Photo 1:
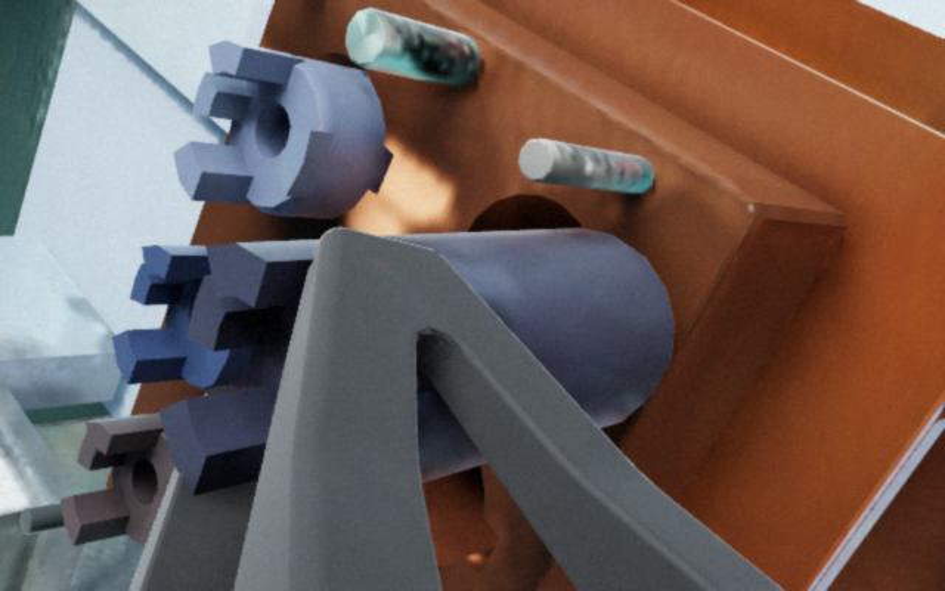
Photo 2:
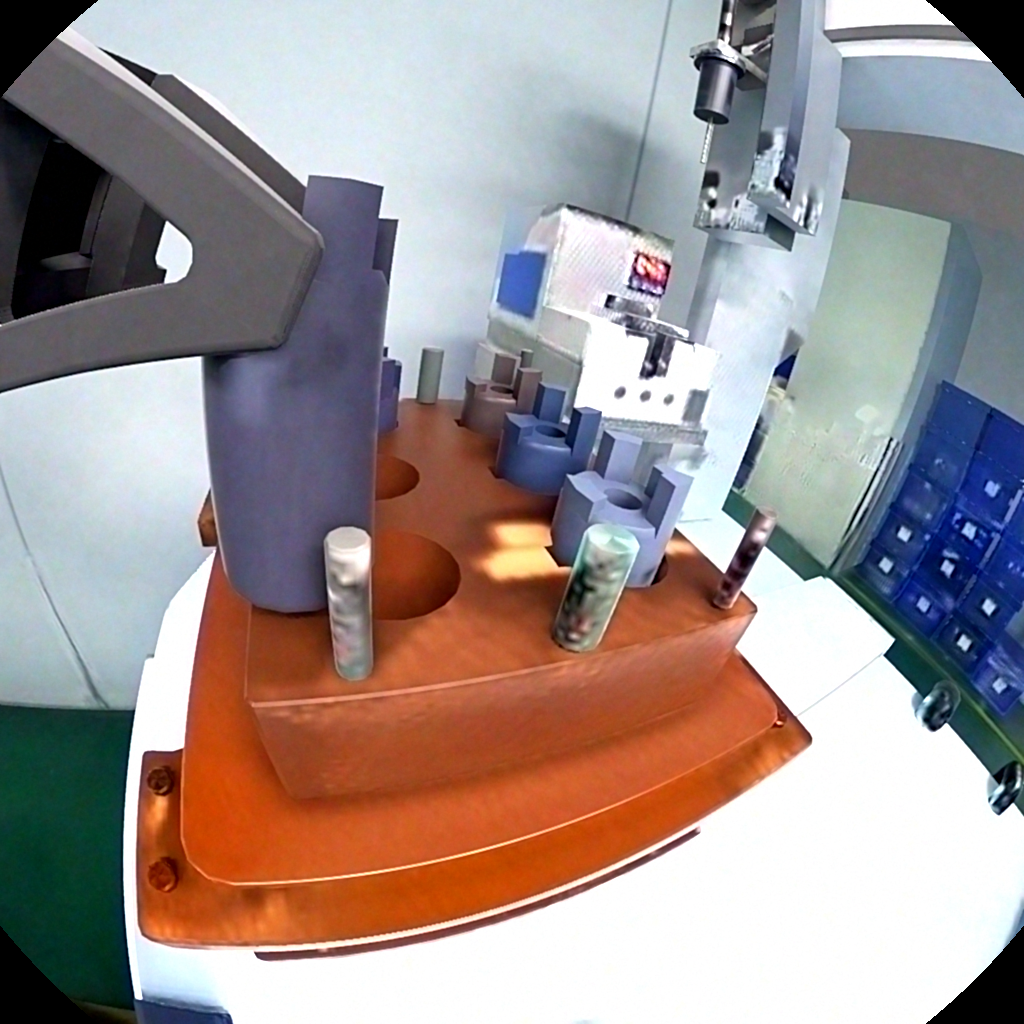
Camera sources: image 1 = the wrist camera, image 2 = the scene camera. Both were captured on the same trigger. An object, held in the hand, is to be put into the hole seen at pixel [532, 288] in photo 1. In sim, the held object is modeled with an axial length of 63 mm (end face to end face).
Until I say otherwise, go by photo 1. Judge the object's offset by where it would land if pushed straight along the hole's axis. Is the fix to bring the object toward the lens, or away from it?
Away from the lens, 15 mm.
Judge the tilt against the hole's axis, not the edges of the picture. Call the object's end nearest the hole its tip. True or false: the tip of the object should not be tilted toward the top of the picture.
True
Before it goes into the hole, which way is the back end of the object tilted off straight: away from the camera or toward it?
The back end is tilted 2.2° away from the camera.
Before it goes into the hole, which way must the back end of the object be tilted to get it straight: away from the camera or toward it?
The back end must be tilted 2.2° toward the camera.
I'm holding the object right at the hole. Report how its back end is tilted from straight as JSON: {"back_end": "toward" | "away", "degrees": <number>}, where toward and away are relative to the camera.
{"back_end": "away", "degrees": 2.2}
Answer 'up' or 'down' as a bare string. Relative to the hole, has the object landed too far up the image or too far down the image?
down
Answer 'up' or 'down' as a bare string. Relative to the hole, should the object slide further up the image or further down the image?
up
